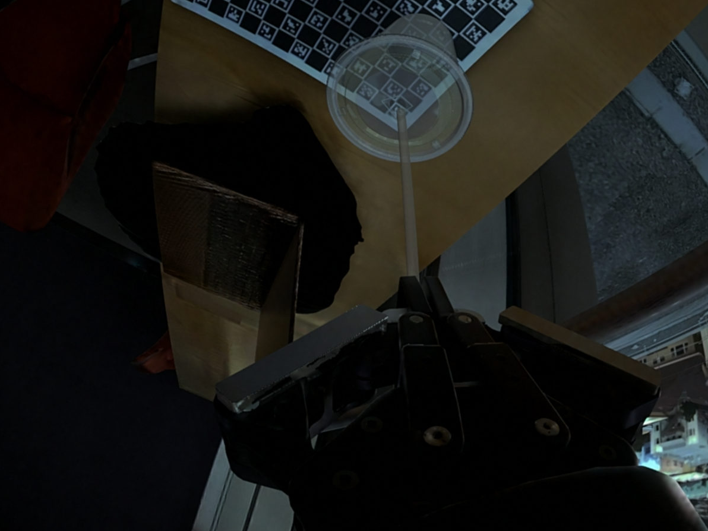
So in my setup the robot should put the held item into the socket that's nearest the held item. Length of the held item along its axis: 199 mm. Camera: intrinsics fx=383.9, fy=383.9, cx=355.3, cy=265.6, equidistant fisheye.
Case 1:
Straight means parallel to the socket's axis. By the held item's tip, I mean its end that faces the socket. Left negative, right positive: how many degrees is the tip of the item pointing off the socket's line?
-12.9°
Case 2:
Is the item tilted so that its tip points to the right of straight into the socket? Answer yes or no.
no
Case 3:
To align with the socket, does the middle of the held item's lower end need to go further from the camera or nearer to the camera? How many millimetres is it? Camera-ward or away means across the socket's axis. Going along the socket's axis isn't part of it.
0.8 mm nearer
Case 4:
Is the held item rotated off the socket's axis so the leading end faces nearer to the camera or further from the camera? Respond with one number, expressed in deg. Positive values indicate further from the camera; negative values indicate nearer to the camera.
-4.8
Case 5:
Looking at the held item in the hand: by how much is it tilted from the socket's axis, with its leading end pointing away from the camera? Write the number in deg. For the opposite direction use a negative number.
-4.8
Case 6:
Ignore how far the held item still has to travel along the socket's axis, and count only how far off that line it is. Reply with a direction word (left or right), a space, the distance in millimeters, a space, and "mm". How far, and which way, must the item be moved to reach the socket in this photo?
left 4.1 mm
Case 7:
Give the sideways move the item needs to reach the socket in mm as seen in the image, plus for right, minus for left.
-4.1 mm
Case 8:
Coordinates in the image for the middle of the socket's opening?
(395, 106)
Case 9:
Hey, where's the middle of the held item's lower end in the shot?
(400, 111)
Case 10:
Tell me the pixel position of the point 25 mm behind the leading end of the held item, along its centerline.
(403, 135)
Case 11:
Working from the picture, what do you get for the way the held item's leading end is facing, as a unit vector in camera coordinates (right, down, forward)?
[0.02, -0.88, 0.47]
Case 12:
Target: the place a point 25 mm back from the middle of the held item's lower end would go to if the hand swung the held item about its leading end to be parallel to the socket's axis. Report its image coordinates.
(395, 131)
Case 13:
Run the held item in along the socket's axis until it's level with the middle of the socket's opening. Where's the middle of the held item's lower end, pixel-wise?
(401, 109)
